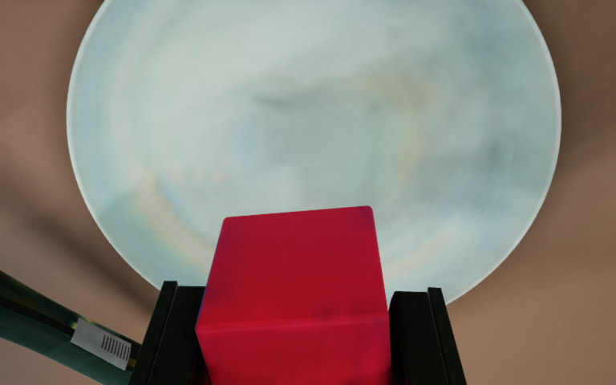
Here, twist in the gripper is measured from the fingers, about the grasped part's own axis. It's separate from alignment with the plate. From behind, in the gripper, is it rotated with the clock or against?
against

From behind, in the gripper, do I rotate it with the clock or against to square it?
with

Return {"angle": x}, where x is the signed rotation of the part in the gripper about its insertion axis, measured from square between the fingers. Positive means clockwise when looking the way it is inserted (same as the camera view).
{"angle": -8}

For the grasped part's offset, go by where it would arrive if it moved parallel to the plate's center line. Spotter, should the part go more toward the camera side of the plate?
Yes

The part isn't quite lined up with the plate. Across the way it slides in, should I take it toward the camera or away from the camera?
toward

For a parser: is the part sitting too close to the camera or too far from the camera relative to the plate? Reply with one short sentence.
It is too far from the camera.

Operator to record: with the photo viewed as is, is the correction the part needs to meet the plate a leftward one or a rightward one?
Rightward

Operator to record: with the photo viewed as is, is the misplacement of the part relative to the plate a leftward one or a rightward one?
Leftward

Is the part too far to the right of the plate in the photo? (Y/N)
N
